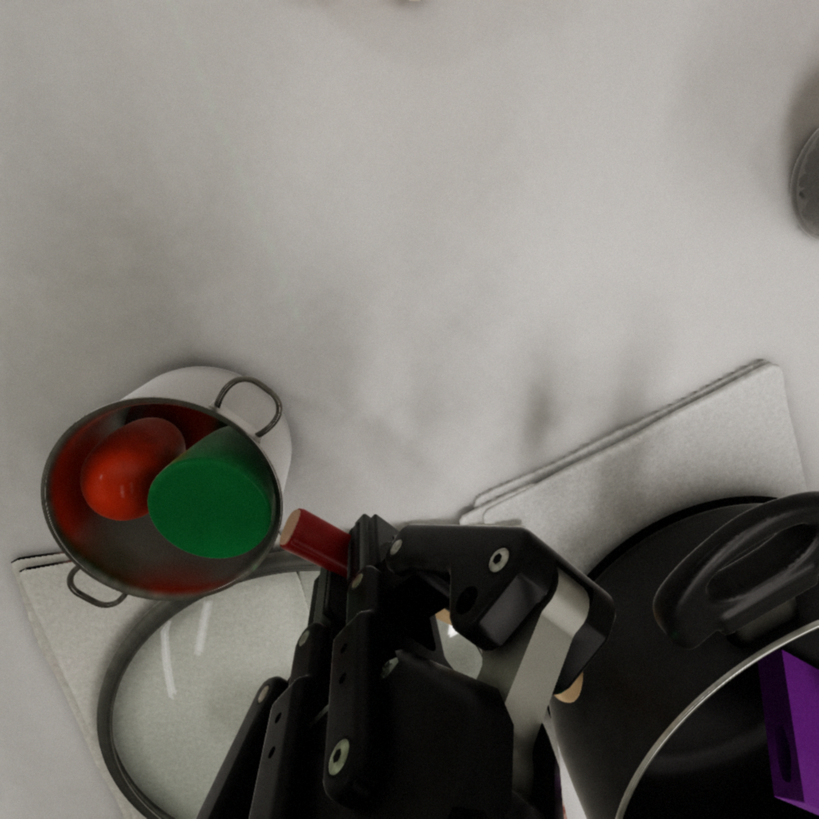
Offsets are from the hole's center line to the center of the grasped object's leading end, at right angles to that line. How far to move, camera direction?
1.8 mm toward the camera.
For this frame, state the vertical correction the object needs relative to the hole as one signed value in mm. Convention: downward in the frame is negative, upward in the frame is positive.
+8.8 mm
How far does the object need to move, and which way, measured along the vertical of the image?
8.8 mm toward the top
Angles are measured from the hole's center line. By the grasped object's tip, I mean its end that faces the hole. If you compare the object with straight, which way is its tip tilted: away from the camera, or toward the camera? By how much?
Away from the camera, 13 degrees
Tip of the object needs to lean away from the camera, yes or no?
No
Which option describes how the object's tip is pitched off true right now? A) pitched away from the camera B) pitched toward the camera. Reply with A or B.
A
